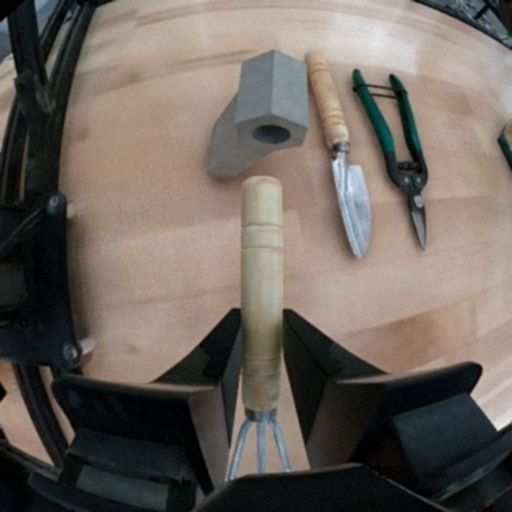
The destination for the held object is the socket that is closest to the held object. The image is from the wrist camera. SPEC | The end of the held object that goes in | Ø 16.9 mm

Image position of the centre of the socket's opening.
[271, 134]
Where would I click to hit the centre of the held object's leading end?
[261, 179]
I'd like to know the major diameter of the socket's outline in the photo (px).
40 px
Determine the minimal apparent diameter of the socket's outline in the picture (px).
19 px
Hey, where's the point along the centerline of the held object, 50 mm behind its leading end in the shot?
[261, 300]
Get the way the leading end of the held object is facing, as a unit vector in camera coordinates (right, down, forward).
[0.00, -1.00, 0.05]
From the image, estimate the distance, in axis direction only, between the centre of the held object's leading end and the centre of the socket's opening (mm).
24 mm
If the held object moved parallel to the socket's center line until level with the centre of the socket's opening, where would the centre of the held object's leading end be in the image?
[264, 132]
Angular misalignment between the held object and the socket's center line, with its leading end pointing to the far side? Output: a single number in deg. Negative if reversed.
0.0
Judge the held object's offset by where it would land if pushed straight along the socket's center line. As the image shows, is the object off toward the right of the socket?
No
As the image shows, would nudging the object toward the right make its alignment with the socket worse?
No
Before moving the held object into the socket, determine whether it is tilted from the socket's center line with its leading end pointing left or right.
left
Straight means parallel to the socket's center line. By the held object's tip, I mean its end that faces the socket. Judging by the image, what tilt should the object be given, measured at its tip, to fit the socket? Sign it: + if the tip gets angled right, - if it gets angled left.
3.5°
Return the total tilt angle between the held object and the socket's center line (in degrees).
3.5°
